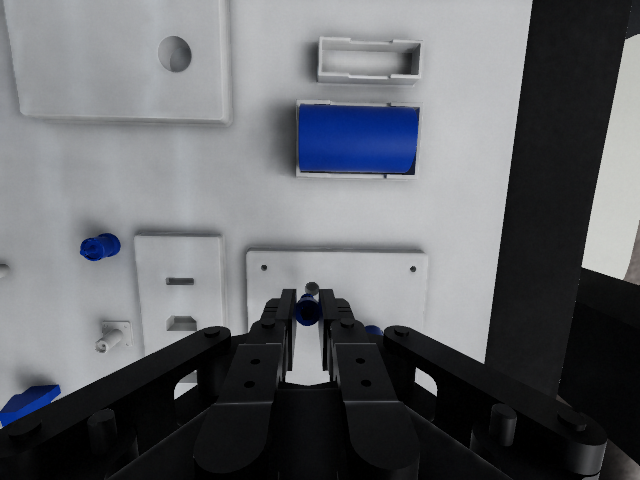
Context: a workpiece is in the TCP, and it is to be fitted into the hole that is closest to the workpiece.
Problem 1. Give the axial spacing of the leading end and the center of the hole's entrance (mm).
13.5
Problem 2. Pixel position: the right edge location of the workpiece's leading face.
[314, 300]
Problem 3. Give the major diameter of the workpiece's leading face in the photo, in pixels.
14
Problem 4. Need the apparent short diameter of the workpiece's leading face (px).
14
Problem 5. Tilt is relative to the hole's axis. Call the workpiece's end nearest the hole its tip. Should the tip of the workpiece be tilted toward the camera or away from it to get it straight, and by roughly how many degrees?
Toward the camera, 9.8°
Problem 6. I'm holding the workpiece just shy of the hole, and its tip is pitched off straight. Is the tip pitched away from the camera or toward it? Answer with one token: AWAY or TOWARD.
AWAY
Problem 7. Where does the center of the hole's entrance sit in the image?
[311, 289]
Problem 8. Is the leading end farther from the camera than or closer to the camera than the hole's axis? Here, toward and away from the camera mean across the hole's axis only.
farther
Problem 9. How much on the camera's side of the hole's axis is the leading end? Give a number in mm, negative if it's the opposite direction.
-1.8
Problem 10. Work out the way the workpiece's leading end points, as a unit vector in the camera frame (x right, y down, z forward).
[-0.05, -0.02, 1.00]
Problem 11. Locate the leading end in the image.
[307, 300]
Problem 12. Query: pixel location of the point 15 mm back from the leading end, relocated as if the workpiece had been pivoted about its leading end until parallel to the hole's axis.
[306, 311]
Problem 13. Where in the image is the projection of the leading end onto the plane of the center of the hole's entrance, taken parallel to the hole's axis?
[307, 291]
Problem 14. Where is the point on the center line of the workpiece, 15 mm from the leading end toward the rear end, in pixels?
[307, 306]
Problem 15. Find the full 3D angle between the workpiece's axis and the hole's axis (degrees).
9.9
